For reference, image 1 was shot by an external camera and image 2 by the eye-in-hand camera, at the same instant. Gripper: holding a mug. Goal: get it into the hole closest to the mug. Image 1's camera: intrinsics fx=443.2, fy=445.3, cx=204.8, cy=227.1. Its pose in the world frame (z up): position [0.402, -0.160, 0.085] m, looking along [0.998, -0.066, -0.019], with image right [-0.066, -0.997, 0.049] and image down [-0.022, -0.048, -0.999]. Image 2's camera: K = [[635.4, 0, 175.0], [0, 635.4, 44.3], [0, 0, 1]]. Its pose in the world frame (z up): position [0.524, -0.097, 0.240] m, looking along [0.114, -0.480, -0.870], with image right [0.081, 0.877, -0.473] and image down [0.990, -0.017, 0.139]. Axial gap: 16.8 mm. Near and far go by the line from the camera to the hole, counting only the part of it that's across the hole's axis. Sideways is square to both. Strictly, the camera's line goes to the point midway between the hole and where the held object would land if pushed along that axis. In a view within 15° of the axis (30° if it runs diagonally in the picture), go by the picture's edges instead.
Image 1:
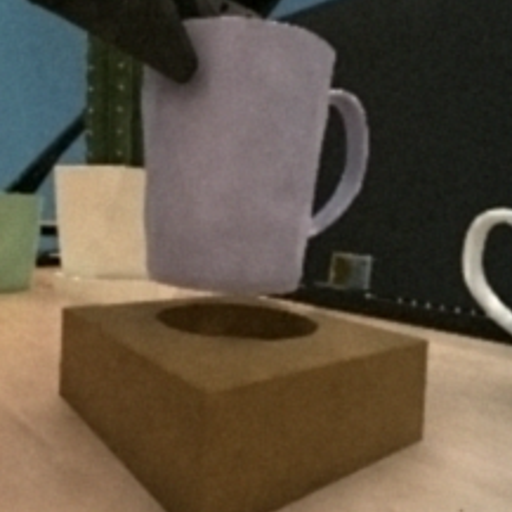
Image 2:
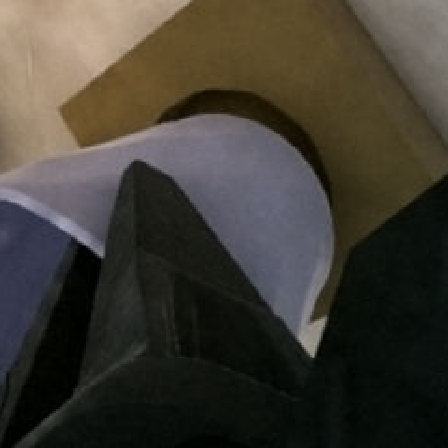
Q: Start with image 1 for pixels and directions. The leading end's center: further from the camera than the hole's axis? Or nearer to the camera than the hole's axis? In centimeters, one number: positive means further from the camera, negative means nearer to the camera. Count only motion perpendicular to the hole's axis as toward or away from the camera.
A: +0.2
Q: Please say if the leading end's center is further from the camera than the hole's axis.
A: yes
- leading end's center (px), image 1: (221, 280)
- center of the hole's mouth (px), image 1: (236, 318)
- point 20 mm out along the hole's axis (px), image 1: (238, 274)
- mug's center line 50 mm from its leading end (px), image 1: (229, 170)
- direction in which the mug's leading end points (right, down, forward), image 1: [-0.07, 1.00, 0.03]
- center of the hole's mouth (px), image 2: (229, 188)
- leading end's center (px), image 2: (230, 216)
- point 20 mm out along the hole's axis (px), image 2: (205, 209)
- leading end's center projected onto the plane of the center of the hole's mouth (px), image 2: (249, 198)
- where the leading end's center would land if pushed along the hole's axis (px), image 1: (219, 316)
